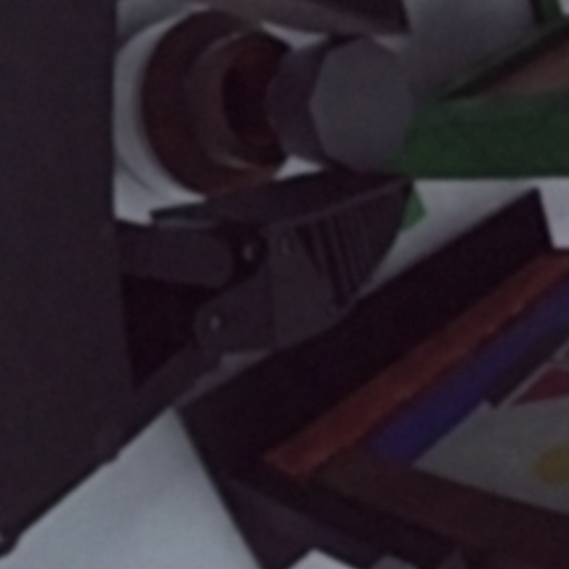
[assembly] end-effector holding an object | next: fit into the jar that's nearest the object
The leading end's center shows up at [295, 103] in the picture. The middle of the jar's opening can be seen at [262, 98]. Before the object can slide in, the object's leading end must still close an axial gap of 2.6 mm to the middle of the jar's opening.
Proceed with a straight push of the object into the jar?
Not yet. Tilt the object's back end 4° up in the image, pivoting on its leading end. Move the object 2.3 mm up in the image and 8.4 mm closer to the camera. Then push it straight in.

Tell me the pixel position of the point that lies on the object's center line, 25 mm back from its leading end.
[354, 104]

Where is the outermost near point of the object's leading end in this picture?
[263, 107]

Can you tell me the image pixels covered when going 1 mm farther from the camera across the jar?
3.2

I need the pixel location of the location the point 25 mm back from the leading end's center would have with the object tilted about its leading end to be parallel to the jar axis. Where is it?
[354, 96]

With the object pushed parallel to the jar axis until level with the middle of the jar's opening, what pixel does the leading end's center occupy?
[289, 104]
